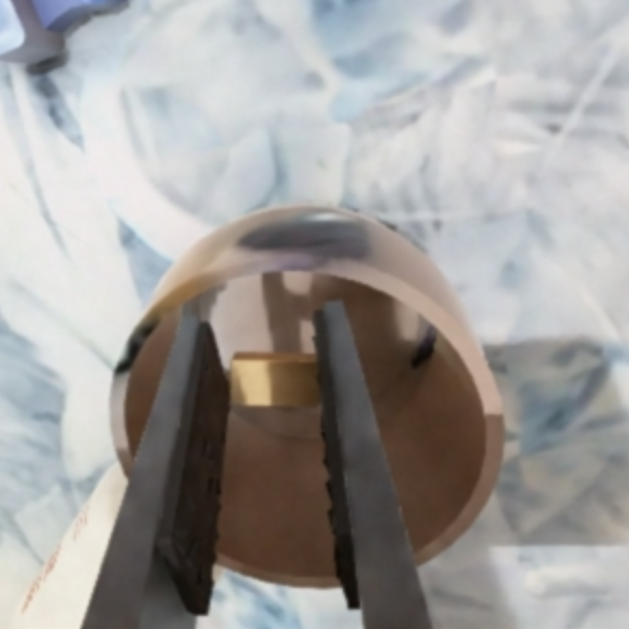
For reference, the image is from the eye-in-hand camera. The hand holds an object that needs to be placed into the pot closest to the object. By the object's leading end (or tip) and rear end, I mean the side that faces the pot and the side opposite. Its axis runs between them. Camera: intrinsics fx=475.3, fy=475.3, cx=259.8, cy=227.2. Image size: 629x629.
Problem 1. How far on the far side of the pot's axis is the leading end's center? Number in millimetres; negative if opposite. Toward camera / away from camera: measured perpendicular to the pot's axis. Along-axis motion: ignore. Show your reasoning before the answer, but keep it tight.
Leading end at (276,373), pot at (296,439)
Gap along the axis ≈ 4.2 mm
Pushed straight in, it lands at (278,363)
Its miss has a component of 71.9 px towards the camera
Scale that way ≈ 3.47 px/mm
Offset = 71.9 / 3.47 = 20.7 mm
Answer: -20.7
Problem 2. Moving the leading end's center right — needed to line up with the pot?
yes
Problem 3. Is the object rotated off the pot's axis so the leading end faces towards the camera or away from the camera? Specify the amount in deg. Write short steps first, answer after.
Leading end at (276,373)
10 mm back along its center line: (273,391)
If it were straight, that would be at (272,400)
The difference has a component of 8.0 px towards the camera
At about 4.05 px/mm, that's 8.0 / 4.05 = 2.0 mm
Its rear end leans asin(2.0 / 10) = 12° that way, so its leading end points away from the camera
Answer: away, 12°
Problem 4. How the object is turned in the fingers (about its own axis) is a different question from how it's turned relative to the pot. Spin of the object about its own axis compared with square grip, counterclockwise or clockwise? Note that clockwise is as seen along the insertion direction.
clockwise
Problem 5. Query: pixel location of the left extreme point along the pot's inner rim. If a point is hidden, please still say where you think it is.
(123,412)
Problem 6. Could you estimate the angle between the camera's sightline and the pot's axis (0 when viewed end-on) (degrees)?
40°
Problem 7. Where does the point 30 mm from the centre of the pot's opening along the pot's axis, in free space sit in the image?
(288,548)
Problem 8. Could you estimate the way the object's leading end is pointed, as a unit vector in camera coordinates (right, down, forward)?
[0.10, -0.08, 0.99]
